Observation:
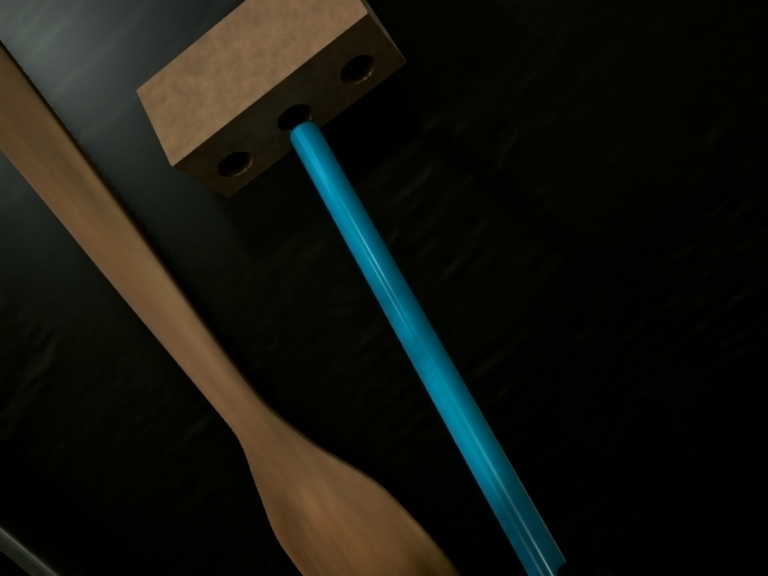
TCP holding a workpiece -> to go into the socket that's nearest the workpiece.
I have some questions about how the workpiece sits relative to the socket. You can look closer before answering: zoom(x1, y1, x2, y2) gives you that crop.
zoom(230, 60, 370, 200)
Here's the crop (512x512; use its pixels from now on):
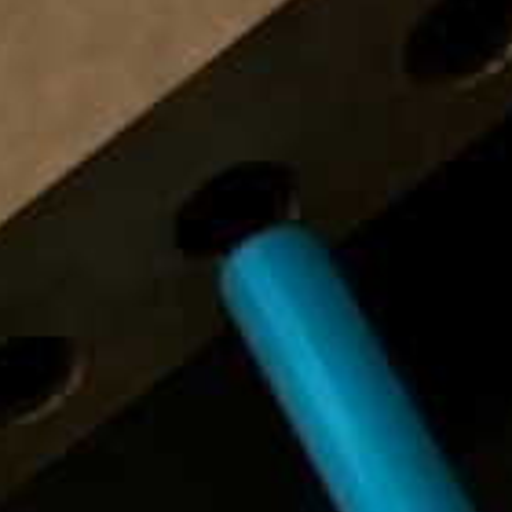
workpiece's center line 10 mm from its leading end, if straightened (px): (329, 372)
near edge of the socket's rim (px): (217, 174)
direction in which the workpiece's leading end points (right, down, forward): [-0.45, -0.80, 0.40]
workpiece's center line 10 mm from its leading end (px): (329, 373)
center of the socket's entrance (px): (239, 213)
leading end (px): (265, 258)
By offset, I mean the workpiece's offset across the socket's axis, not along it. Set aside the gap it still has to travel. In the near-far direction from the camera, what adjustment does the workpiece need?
Move it nearer the camera.
